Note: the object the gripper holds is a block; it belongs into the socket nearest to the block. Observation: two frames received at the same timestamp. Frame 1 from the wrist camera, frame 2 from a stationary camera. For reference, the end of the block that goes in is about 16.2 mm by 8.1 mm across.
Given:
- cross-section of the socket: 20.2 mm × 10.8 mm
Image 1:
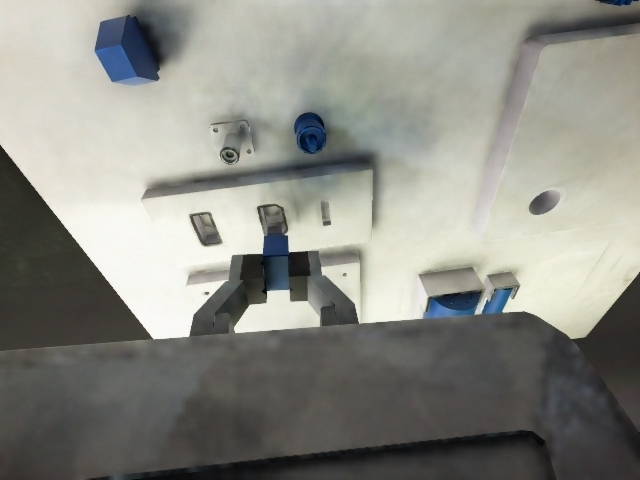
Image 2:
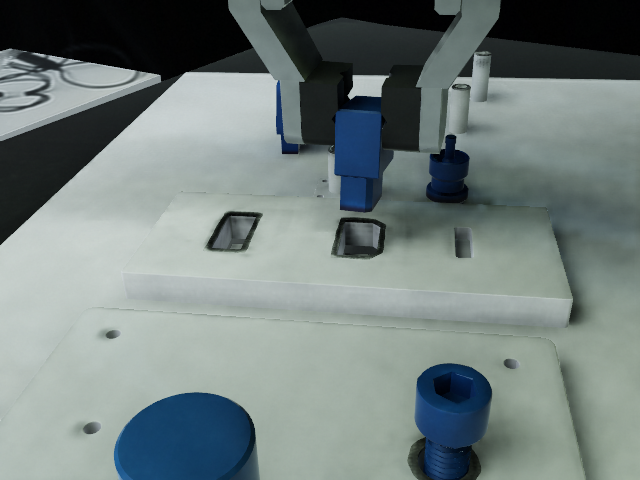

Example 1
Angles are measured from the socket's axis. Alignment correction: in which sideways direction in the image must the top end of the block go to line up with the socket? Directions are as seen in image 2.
Left

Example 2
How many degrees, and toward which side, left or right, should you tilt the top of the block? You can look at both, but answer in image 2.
2 degrees, left

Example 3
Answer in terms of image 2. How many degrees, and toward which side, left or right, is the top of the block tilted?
2 degrees, right

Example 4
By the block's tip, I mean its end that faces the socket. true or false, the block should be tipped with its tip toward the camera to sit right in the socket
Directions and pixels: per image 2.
false

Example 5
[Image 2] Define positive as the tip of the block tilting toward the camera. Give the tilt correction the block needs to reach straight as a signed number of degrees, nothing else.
-8

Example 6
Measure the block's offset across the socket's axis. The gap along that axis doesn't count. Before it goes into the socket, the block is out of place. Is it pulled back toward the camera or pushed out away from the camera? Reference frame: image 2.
Pulled back

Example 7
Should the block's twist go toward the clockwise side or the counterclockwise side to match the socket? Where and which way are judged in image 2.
counterclockwise

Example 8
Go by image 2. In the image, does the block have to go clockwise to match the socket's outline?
No.

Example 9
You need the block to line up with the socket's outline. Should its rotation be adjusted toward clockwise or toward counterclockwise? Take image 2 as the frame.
It should be adjusted toward counterclockwise.
